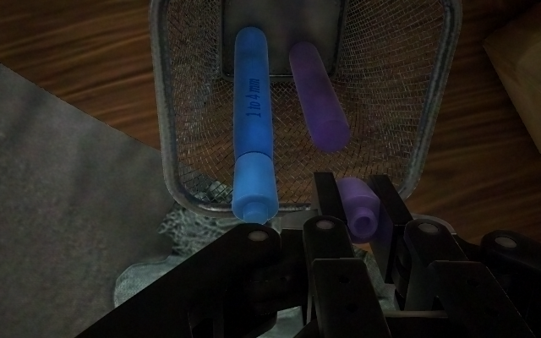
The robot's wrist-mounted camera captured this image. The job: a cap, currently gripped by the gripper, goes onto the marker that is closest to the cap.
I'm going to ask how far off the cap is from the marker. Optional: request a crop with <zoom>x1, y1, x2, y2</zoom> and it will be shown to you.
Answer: <zoom>260, 20, 510, 270</zoom>
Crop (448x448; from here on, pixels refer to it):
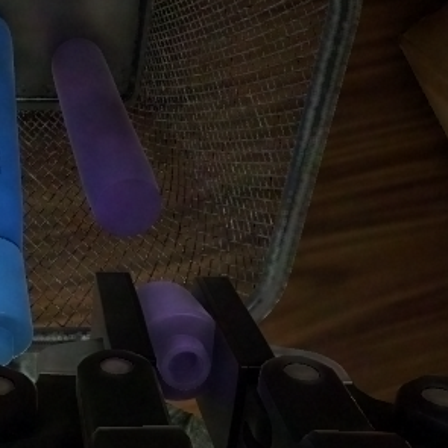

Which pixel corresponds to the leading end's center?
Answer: (159, 315)

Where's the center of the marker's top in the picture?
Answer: (128, 208)

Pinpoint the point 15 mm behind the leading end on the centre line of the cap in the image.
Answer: (172, 344)

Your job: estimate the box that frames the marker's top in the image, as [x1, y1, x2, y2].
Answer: [94, 177, 162, 237]

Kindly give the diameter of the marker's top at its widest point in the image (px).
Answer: 69

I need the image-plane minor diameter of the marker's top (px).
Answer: 58

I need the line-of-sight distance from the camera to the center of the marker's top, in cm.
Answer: 19.1 cm

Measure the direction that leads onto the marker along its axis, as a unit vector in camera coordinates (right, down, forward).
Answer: [-0.05, -0.57, 0.82]

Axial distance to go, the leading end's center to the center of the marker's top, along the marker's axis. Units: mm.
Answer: 29 mm

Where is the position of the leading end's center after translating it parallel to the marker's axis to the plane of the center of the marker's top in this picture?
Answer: (135, 240)

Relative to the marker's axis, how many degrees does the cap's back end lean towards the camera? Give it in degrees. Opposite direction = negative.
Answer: 17

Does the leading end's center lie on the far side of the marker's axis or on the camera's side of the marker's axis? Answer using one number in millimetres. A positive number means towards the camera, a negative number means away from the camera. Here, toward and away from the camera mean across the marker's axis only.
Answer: -9

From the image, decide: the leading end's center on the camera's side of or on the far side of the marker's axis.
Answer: Far side
